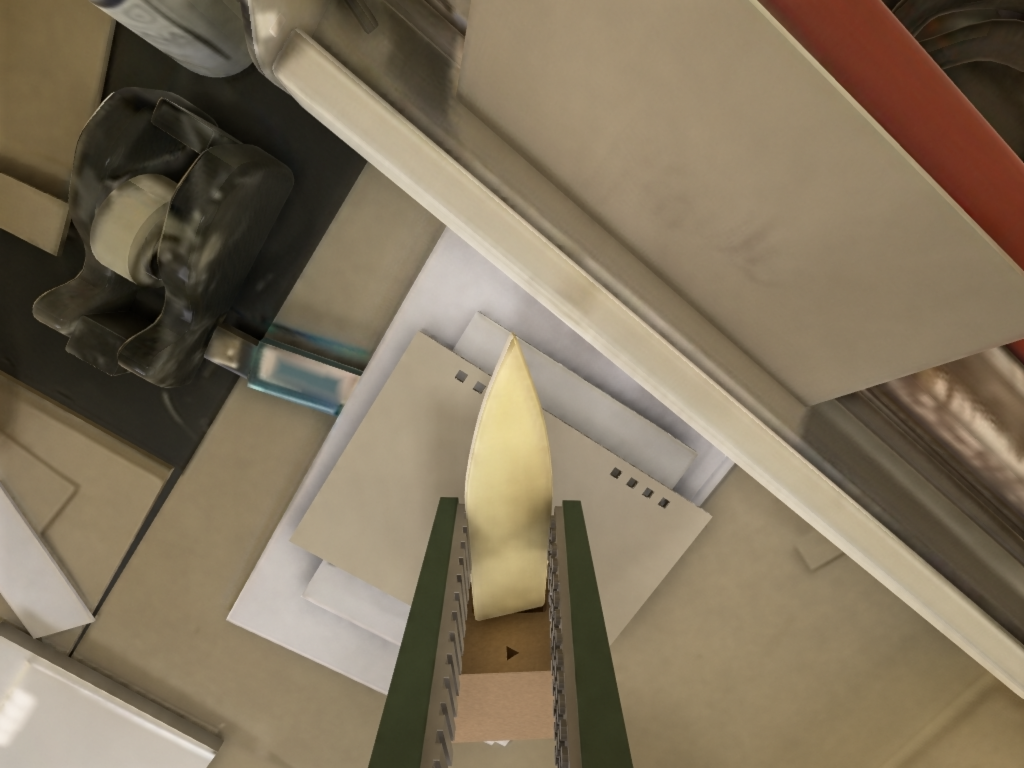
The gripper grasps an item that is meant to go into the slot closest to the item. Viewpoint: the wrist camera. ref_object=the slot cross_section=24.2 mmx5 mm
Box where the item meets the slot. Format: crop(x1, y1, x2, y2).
crop(380, 360, 690, 670)
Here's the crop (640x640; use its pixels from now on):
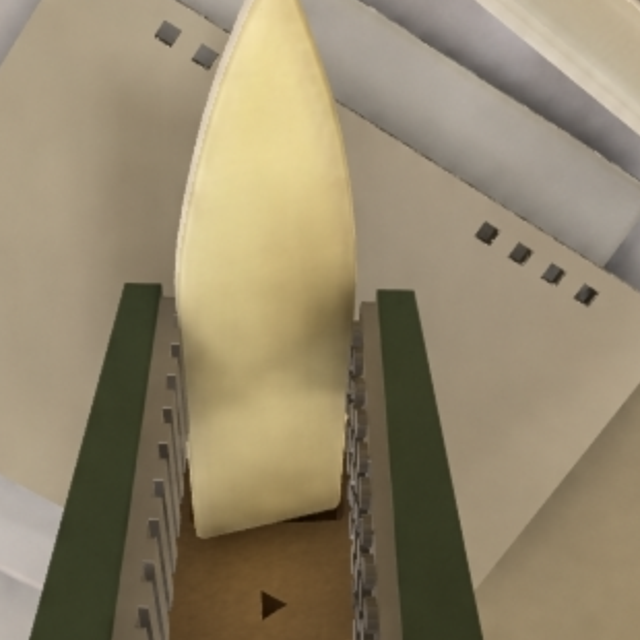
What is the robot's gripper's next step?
Tilt the item's rear end 4 degrees away from the camera, pivoting on its leading end. Roll it 12 degrees clockwise, as seen from its rear end. Shift the item 1.6 mm away from the camera. Then guide it straight in.
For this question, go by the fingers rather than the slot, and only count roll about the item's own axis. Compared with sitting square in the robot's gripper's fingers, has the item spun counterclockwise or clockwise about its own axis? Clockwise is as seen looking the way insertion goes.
Counterclockwise
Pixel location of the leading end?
(267, 515)
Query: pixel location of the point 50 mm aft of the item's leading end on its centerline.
(267, 293)
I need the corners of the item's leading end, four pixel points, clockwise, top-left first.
(193, 521), (333, 488), (340, 509), (198, 543)
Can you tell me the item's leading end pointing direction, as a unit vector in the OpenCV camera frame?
[0.00, 0.83, 0.56]
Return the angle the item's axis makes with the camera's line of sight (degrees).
30 degrees
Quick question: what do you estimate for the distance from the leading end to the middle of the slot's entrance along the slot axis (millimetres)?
0.6 mm
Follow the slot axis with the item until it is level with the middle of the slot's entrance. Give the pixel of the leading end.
(267, 517)
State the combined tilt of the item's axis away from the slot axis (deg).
4 degrees
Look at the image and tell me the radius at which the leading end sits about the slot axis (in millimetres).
1.6 mm
